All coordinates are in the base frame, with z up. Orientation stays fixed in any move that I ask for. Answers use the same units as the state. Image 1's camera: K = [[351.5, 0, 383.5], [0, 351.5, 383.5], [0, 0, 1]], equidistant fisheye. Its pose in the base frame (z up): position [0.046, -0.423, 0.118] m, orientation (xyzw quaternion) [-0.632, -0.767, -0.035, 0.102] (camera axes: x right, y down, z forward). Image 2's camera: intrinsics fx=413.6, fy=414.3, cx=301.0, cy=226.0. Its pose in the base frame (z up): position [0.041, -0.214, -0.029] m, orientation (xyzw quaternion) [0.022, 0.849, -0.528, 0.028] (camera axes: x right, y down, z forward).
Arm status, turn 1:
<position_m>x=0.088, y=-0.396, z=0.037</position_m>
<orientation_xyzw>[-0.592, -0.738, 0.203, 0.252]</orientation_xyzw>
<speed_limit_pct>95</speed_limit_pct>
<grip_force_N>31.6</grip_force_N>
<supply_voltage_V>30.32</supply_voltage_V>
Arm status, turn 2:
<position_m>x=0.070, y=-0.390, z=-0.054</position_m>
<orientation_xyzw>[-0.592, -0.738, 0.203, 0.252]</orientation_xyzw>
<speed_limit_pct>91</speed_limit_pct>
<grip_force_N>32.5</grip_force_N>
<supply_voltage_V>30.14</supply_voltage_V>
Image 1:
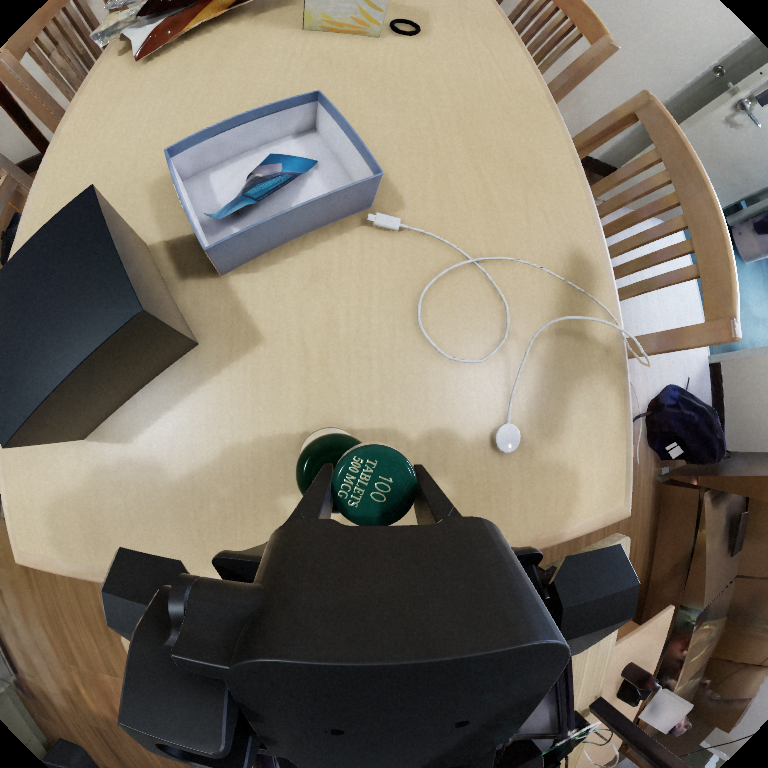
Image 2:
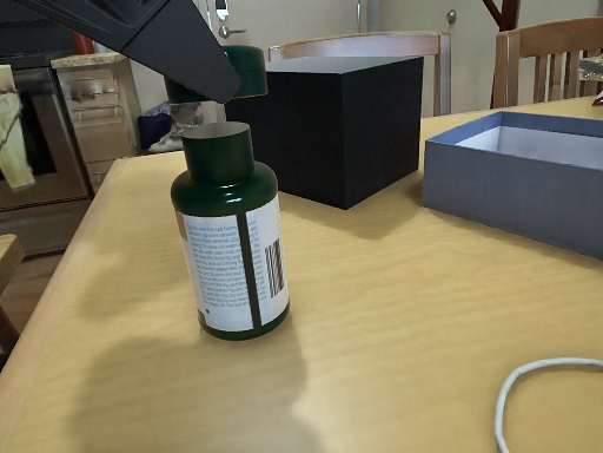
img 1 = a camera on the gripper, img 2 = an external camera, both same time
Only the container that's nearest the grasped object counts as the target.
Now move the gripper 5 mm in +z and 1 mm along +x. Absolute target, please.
x=0.071, y=-0.390, z=-0.049
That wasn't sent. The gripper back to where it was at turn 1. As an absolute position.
x=0.088, y=-0.396, z=0.037
